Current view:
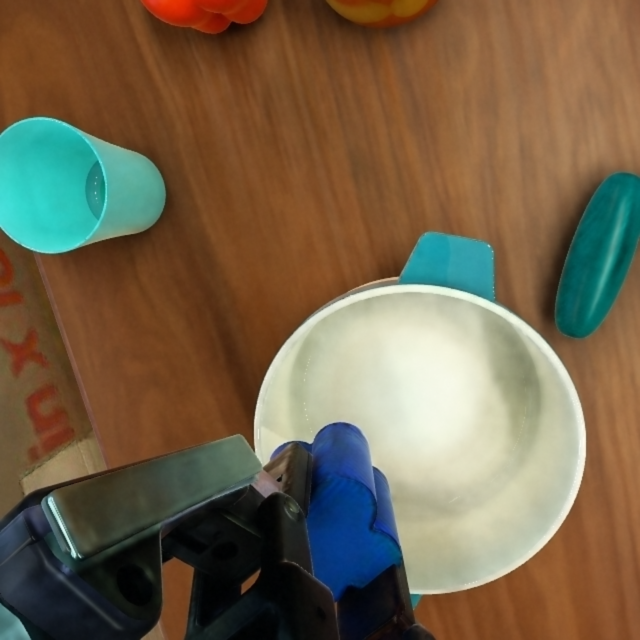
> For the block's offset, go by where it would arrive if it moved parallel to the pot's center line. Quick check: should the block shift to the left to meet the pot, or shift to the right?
It should shift to the right.

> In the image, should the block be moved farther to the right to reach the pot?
Yes

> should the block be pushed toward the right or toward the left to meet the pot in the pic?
toward the right

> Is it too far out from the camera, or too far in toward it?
Too far out from the camera, 7.0 mm.

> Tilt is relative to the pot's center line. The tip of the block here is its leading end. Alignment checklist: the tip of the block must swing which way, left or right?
right

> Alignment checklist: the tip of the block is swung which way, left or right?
left

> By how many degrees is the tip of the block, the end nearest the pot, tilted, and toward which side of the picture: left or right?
6.4° to the left
